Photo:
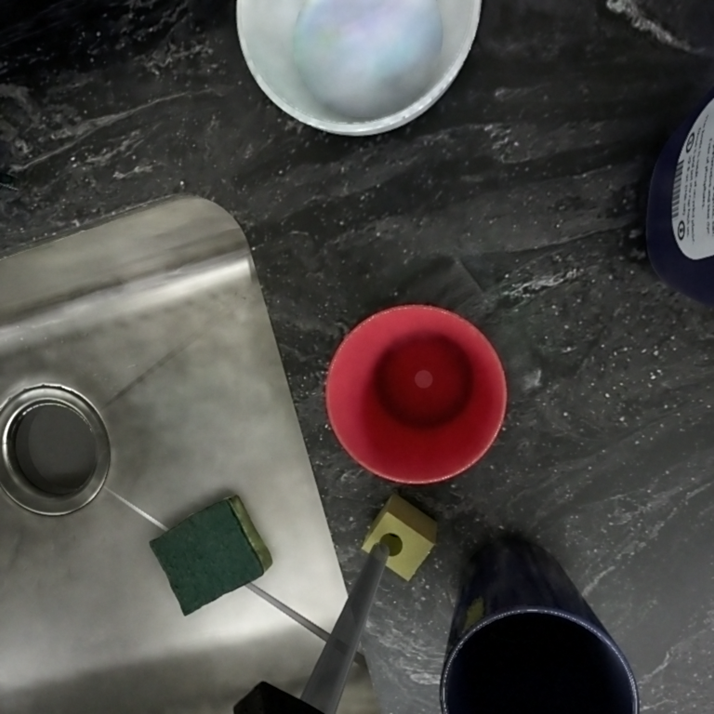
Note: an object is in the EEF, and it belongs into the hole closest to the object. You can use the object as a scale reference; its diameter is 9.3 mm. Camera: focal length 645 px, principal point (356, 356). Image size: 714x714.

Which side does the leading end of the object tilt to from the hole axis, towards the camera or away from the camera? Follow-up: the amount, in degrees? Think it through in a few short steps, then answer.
Leading end at (380, 551)
50 mm back along its center line: (369, 577)
If it were straight, that would be at (366, 592)
The difference has a component of 14.6 px towards the camera
At about 2.28 px/mm, that's 14.6 / 2.28 = 6.4 mm
Its tail end leans asin(6.4 / 50) = 7° that way, so its leading end points away from the camera
Final answer: Away, 7°
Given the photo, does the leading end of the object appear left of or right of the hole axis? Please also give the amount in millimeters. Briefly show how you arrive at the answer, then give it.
Leading end at (380, 551), hole at (390, 544)
Gap along the axis ≈ 8.6 mm
Pushed straight in, it lands at (382, 545)
Its miss has a component of 8.1 px left
Scale that way ≈ 1.96 px/mm
Offset = 8.1 / 1.96 = 4.1 mm
Final answer: Left, 4.1 mm
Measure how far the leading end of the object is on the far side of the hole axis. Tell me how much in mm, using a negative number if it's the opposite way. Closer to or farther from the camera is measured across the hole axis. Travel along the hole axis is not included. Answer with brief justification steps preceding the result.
Leading end at (380, 551), hole at (390, 544)
Gap along the axis ≈ 8.6 mm
Pushed straight in, it lands at (382, 545)
Its miss has a component of 3.9 px away from the camera
Scale that way ≈ 1.89 px/mm
Offset = 3.9 / 1.89 = 2.1 mm
Final answer: 2.1
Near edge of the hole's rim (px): (394, 533)
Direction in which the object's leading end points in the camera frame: [0.12, 0.08, 0.99]
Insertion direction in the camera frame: [0.15, -0.05, 0.99]
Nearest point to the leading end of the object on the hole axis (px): (389, 550)
